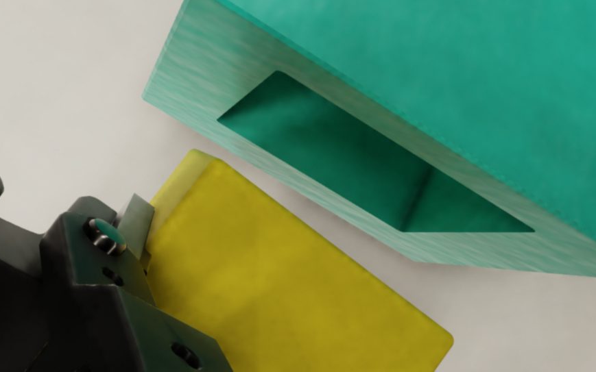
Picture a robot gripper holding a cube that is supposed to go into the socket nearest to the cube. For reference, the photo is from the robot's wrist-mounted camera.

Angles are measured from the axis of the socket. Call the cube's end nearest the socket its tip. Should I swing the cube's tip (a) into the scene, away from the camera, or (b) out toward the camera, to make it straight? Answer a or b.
a
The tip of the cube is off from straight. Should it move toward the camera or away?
away
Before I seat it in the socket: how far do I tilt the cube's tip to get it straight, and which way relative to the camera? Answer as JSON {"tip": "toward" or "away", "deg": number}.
{"tip": "away", "deg": 7}
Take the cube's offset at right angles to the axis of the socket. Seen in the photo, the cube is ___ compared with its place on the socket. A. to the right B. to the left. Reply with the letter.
B
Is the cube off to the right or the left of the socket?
It's off to the left.
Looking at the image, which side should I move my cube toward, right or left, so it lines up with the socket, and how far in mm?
Right, 2.6 mm
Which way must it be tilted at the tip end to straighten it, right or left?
left
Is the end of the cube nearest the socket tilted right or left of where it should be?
right
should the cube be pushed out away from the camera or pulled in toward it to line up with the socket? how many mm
pulled in toward the camera, 2.3 mm
